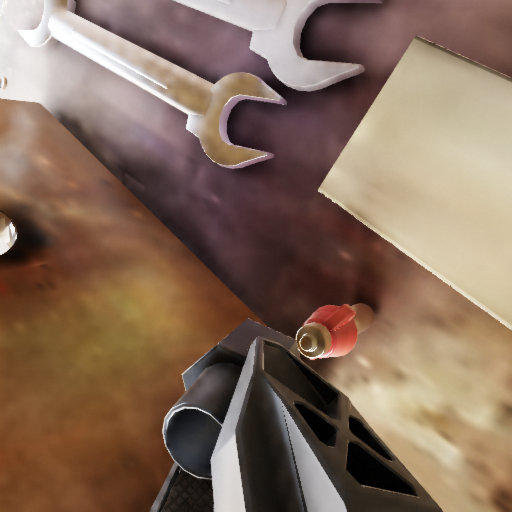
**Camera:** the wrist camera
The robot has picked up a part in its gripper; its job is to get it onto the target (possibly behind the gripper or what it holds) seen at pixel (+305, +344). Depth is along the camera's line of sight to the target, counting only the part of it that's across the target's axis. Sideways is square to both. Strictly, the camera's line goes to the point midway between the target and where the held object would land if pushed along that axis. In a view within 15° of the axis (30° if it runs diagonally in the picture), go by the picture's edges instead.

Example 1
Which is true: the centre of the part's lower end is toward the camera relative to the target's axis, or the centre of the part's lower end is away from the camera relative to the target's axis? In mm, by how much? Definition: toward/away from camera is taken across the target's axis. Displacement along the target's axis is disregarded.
Toward, 4 mm

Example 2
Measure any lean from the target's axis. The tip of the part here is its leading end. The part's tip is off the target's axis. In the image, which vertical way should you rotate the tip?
Down

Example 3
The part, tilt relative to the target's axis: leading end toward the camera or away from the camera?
Away
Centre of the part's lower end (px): (259, 367)
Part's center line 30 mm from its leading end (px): (197, 442)
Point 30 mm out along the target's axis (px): (252, 371)
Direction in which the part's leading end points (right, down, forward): [0.37, -0.19, 0.91]
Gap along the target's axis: 32 mm
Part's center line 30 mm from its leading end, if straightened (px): (169, 412)
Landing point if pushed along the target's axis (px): (315, 338)
